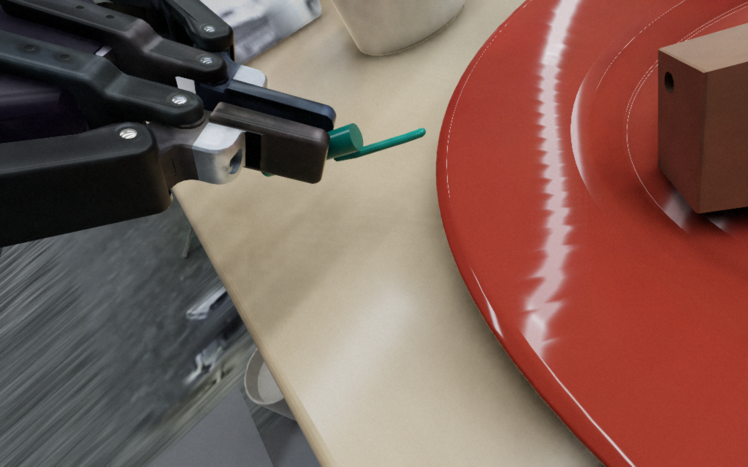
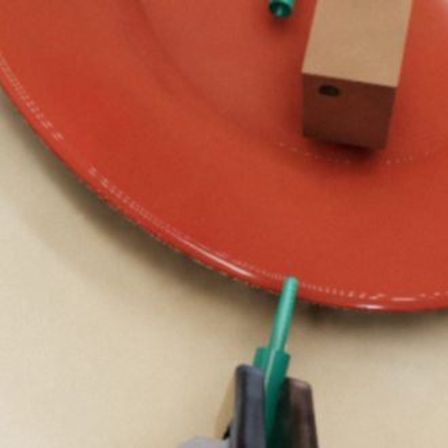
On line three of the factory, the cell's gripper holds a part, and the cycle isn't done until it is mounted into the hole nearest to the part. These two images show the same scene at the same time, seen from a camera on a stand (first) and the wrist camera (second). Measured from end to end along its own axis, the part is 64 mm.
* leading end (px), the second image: (292, 277)
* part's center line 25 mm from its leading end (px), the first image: (357, 152)
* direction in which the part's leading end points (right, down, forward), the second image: [0.21, -0.94, 0.26]
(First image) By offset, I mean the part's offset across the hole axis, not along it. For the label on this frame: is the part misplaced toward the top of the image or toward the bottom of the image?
Top
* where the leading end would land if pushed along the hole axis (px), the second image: (332, 81)
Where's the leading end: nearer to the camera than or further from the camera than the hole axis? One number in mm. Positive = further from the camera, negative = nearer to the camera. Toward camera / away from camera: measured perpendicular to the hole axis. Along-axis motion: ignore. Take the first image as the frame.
-2.3
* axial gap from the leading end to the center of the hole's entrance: 64.5 mm
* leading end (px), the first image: (425, 131)
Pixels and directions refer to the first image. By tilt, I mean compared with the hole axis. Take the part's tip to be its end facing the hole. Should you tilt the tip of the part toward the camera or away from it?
away
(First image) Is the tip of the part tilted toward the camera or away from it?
toward
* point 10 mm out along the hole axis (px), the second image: (323, 118)
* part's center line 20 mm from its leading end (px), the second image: (276, 346)
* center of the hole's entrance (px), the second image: (329, 90)
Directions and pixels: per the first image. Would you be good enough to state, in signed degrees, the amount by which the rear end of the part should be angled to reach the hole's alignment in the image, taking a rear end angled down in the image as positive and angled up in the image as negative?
-1.8°
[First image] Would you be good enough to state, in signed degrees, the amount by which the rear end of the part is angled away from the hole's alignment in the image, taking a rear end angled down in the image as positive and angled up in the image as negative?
+1.8°
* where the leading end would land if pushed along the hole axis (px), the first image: (670, 64)
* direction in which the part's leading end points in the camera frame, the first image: [0.88, -0.17, -0.43]
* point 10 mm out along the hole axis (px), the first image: (624, 93)
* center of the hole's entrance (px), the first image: (669, 82)
